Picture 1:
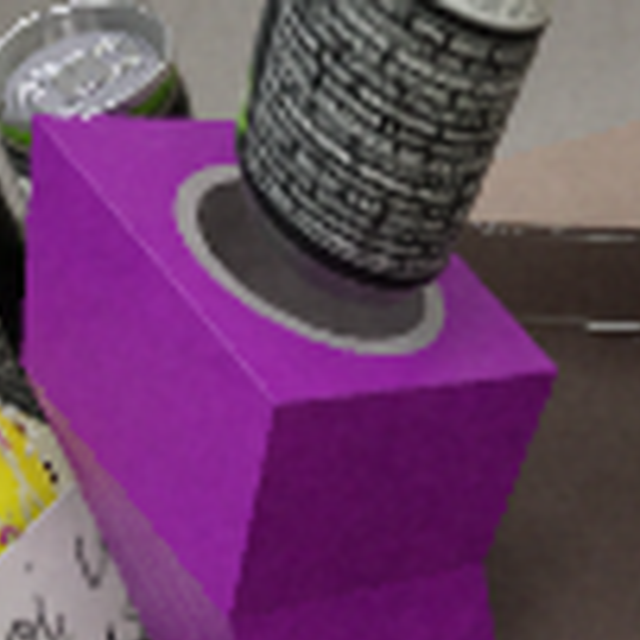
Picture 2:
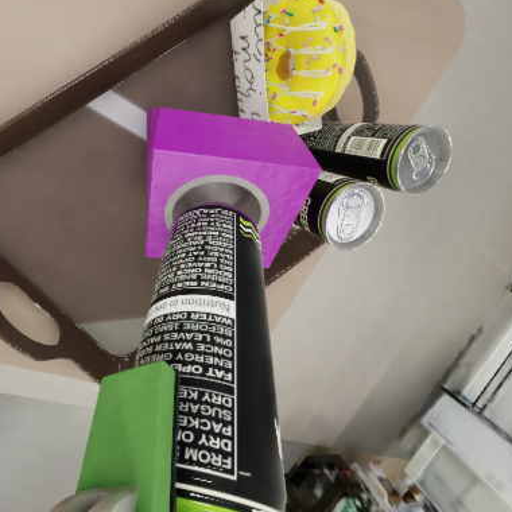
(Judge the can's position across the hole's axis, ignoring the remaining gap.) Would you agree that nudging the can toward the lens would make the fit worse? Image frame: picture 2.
No
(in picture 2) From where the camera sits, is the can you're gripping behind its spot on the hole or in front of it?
Behind
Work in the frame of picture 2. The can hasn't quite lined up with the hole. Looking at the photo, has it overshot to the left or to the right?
It has overshot to the left.
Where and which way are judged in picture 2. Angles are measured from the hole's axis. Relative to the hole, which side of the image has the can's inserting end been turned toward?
Right
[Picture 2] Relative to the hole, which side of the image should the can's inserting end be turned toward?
Left
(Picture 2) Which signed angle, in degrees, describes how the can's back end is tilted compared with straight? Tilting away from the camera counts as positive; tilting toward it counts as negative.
-3°
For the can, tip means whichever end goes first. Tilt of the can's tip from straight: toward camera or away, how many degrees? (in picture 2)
Away, 3°
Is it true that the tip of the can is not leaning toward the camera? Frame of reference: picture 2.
Yes
